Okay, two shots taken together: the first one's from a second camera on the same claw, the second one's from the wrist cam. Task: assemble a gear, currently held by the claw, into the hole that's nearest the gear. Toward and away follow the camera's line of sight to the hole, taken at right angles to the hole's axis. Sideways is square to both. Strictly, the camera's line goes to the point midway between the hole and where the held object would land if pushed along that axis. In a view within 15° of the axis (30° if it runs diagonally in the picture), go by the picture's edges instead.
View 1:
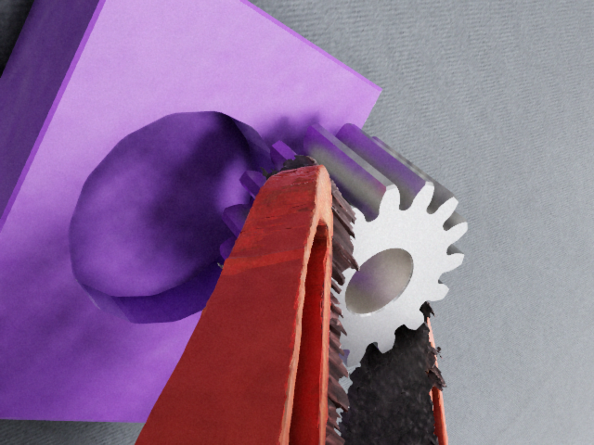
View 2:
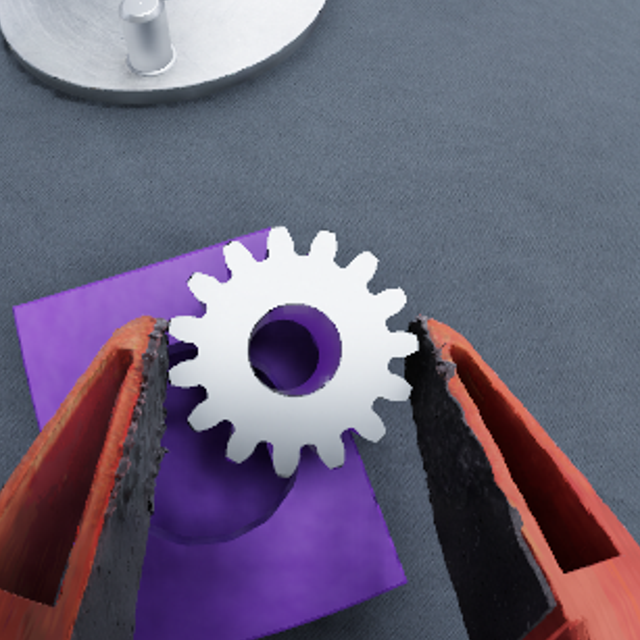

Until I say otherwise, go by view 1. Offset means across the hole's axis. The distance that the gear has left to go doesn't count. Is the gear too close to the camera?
No.
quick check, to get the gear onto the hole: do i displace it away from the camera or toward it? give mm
toward the camera, 20.0 mm
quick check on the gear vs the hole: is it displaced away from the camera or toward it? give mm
away from the camera, 20.0 mm
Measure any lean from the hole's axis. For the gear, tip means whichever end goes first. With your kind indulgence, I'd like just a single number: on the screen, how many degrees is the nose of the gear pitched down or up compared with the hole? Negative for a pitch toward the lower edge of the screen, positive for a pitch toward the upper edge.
+8°
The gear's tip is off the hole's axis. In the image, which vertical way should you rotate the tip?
Down
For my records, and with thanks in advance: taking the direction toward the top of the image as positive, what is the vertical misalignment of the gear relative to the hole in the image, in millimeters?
+17.3 mm
